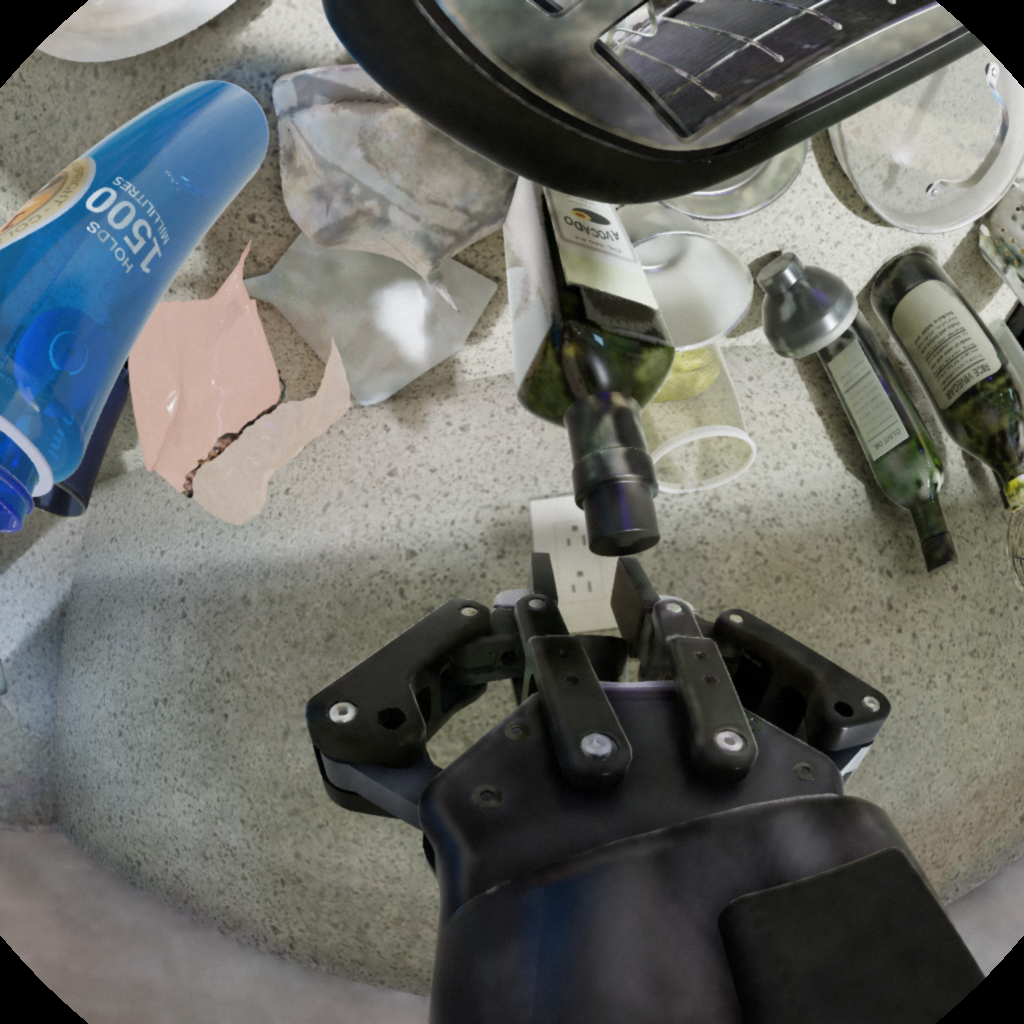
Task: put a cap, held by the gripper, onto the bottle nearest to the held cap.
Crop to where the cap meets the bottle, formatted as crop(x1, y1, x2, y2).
crop(460, 430, 740, 710)
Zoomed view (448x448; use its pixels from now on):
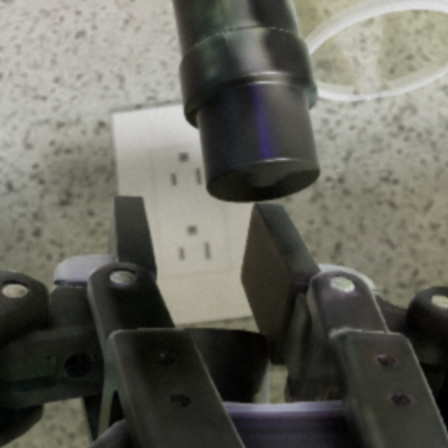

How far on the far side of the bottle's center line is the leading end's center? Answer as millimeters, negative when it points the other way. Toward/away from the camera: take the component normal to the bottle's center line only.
12.0

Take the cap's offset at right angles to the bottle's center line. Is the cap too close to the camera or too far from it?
Too far

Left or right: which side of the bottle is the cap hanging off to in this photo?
left

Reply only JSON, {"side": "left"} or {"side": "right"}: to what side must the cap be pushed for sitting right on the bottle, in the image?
{"side": "right"}
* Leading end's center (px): [199, 337]
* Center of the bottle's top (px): [264, 183]
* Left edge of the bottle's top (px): [205, 191]
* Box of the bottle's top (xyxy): [206, 160, 321, 203]
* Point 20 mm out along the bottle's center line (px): [277, 276]
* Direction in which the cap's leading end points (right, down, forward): [0.06, -0.91, 0.40]
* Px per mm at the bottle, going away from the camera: 1.6
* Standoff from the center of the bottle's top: 28.6 mm
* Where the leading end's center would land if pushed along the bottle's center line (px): [186, 212]
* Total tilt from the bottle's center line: 6.7°
